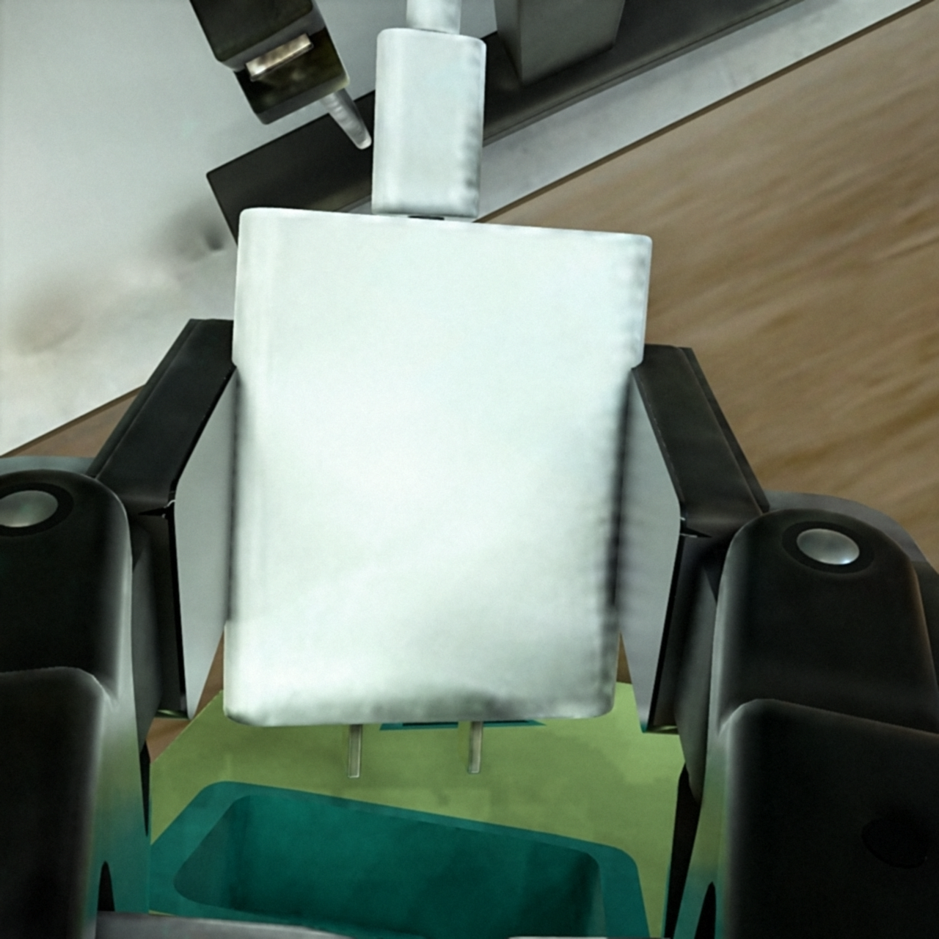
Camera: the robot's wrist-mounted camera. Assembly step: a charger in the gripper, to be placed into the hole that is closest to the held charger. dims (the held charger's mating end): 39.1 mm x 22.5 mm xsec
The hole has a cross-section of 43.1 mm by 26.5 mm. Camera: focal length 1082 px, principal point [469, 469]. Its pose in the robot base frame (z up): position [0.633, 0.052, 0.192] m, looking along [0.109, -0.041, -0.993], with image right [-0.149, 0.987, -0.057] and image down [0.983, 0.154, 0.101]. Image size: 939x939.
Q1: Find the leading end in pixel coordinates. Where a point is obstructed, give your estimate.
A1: [410, 766]
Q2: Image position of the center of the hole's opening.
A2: [401, 872]
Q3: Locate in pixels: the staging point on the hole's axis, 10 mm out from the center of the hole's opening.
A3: [415, 781]
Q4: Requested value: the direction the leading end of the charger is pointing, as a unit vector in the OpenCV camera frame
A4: [-0.05, 0.99, 0.13]
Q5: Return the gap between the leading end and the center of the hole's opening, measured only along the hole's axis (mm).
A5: 10.5
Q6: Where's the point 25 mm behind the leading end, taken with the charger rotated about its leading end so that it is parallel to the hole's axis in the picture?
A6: [444, 536]
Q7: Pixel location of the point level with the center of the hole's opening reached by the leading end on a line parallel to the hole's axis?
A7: [396, 859]
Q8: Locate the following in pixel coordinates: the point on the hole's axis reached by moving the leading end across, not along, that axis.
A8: [415, 776]
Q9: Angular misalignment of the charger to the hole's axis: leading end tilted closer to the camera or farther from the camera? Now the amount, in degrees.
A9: 1° farther
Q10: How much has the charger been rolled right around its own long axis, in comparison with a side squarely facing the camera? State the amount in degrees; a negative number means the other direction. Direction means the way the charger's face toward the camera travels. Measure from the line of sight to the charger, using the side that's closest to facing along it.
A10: 11
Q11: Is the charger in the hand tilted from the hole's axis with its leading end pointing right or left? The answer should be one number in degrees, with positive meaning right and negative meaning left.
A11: 5
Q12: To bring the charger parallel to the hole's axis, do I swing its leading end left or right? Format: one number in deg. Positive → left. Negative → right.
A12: 5
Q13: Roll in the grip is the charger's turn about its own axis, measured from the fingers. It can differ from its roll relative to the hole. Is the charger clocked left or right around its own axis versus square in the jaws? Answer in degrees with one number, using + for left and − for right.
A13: -12
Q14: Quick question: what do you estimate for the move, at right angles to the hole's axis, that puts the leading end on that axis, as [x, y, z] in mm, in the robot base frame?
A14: [0.0, 0.9, 2.6]
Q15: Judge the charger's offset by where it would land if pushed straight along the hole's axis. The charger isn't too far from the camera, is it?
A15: Yes, it is.
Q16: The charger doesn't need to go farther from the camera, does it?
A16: No, it doesn't.
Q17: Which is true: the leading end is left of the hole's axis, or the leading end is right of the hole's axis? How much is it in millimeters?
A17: 0.8 mm left
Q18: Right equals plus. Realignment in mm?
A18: 0.8 mm
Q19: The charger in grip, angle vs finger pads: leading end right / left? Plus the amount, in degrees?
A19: 1° right
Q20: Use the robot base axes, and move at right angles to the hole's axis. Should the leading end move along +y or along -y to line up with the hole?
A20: +y
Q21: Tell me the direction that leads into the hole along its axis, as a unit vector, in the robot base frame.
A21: [1.00, 0.00, 0.00]
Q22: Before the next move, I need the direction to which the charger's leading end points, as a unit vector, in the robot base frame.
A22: [1.00, 0.09, -0.03]
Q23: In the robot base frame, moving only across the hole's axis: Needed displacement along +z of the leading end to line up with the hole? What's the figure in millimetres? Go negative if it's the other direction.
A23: 2.6
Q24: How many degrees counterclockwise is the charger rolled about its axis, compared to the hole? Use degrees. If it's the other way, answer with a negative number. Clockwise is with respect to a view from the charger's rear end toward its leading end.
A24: 17
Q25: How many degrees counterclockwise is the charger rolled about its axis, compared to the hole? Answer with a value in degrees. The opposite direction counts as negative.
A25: 17
